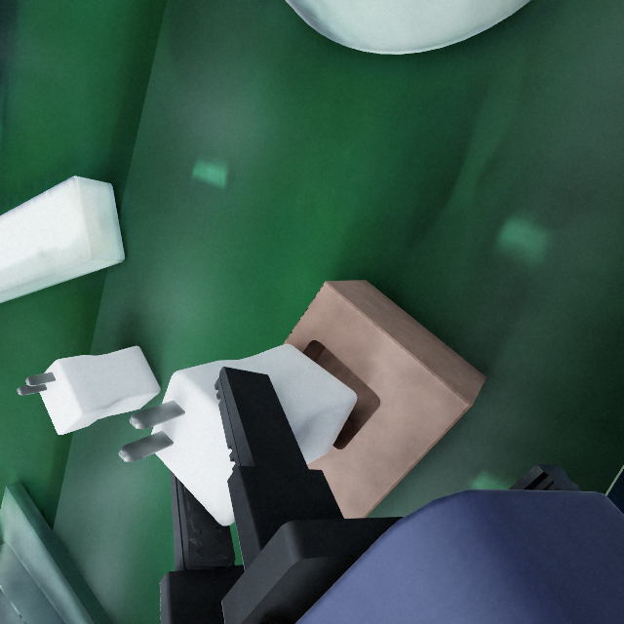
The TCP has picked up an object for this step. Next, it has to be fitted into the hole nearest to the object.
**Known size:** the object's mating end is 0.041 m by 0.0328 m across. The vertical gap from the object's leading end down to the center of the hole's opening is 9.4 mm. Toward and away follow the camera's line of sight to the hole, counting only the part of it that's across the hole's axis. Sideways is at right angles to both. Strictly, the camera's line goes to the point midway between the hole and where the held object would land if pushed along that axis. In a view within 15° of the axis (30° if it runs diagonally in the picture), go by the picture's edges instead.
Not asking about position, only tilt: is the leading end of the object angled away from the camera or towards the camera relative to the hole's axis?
Towards
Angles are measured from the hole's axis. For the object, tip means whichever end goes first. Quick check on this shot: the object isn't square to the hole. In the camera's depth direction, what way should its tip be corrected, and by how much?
Away from the camera, 3°
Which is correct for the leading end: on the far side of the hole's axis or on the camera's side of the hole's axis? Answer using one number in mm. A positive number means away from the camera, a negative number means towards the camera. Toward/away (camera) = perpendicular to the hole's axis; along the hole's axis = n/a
3.4
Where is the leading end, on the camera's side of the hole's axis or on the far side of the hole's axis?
Far side
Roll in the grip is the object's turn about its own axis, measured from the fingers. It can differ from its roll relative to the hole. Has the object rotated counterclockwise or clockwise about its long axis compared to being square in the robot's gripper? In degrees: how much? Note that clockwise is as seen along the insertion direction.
8° counterclockwise
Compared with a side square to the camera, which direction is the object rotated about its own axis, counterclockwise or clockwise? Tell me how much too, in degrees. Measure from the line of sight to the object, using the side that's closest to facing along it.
33° counterclockwise
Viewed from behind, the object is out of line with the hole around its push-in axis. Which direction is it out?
Counterclockwise
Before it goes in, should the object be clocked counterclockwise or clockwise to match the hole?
clockwise
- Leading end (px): (307, 396)
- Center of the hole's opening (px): (326, 394)
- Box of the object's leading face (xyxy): [261, 340, 361, 454]
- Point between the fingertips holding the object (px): (217, 421)
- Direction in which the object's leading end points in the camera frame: [0.53, -0.08, 0.85]
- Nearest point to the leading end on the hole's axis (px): (317, 399)
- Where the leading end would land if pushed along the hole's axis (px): (317, 391)
